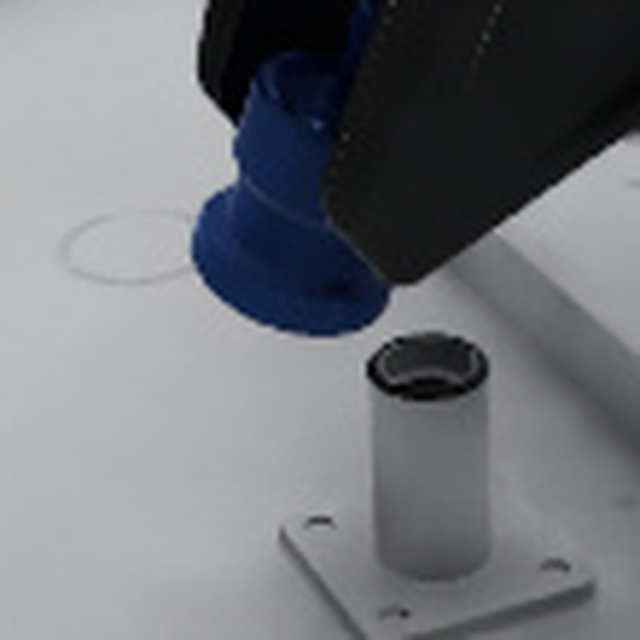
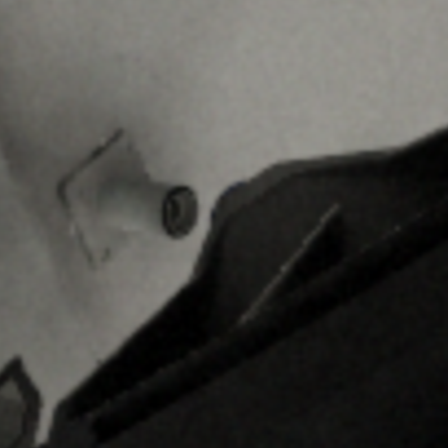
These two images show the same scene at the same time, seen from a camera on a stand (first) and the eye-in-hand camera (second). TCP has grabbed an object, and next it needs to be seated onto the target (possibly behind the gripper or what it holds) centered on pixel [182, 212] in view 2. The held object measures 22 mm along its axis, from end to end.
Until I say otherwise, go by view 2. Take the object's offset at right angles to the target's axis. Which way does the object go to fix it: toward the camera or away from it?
Toward the camera, 10 mm.

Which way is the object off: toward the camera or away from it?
Away from the camera, 10 mm.

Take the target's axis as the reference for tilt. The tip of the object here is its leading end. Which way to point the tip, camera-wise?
Toward the camera.
